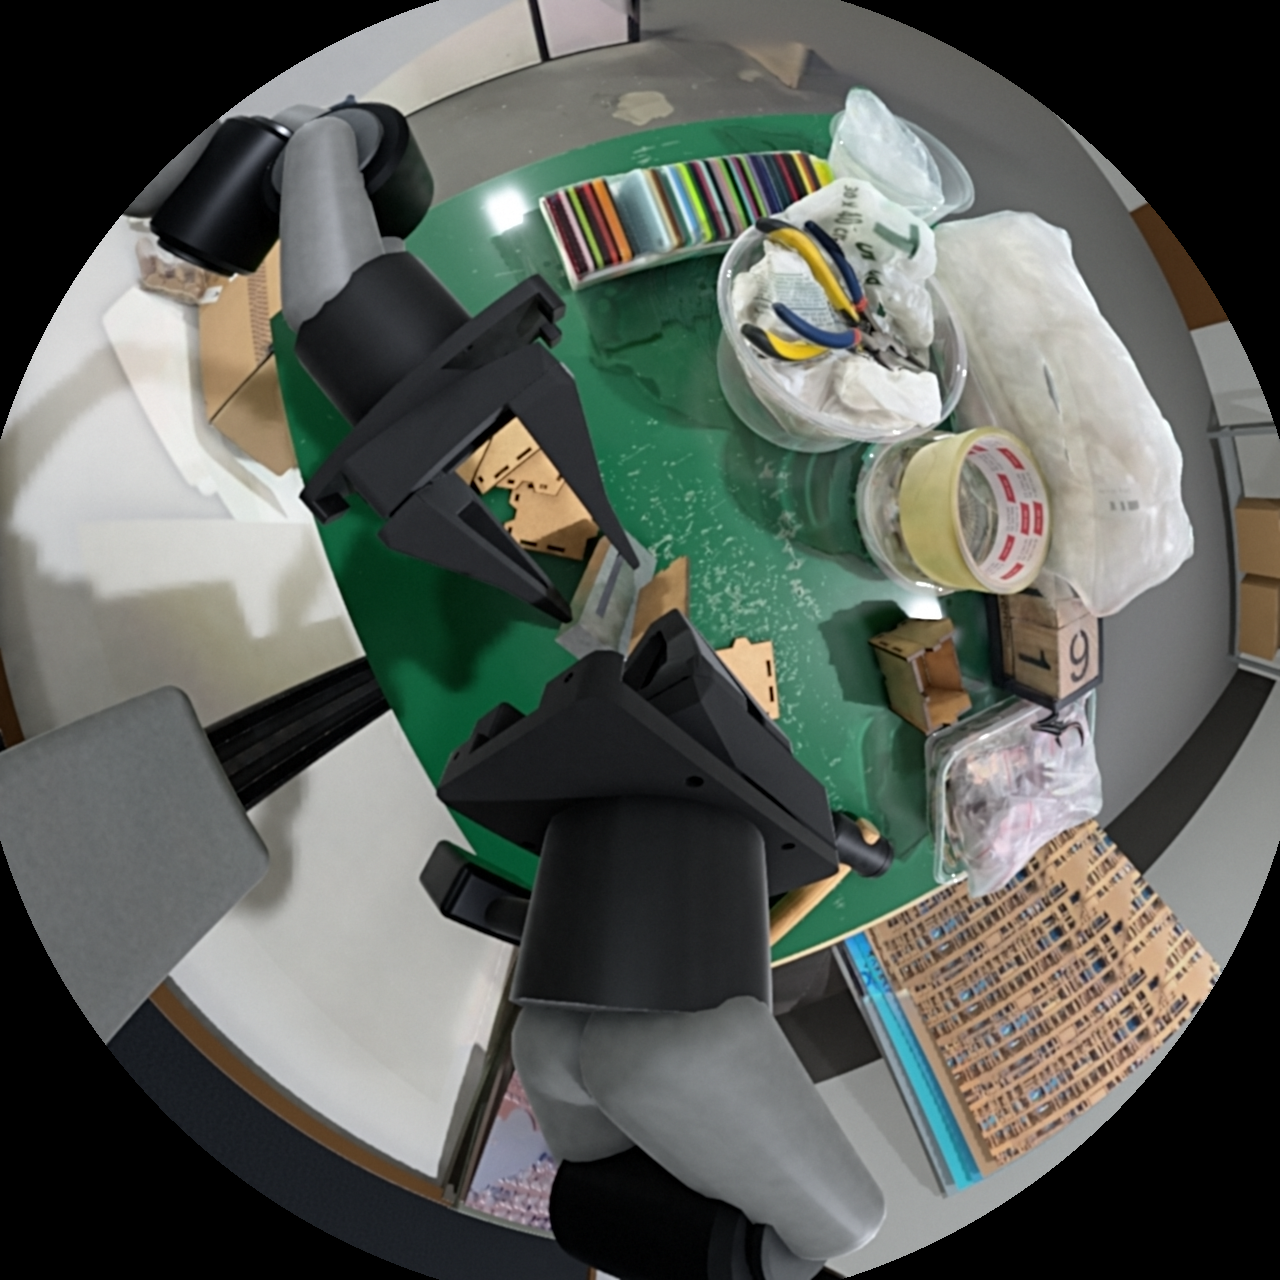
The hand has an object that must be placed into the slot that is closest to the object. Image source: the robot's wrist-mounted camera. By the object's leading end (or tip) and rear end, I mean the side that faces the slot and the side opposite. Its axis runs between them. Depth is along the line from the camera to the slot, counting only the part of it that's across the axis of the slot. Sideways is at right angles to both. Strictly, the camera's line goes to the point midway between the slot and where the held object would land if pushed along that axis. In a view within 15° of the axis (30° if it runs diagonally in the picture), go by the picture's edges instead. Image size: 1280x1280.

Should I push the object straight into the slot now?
No. Tilt the object's rear end 5° toward the viewer, pivoting on its leading end. Move the object 24.2 mm toward the top of the picture and 17.2 mm away from the viewer. Then guide it straight in.
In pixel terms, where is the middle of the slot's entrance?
(613, 577)
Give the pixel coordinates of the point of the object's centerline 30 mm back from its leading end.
(685, 588)
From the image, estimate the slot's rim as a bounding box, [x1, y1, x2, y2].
[595, 543, 627, 619]
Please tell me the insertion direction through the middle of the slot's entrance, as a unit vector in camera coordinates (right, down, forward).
[-0.70, 0.44, 0.57]
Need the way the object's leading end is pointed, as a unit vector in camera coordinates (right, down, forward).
[-0.73, 0.48, 0.49]
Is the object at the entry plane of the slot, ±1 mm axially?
No
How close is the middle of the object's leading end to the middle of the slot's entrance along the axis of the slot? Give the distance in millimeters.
6.5 mm
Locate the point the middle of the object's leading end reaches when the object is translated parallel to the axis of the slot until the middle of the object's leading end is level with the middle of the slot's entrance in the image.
(626, 629)
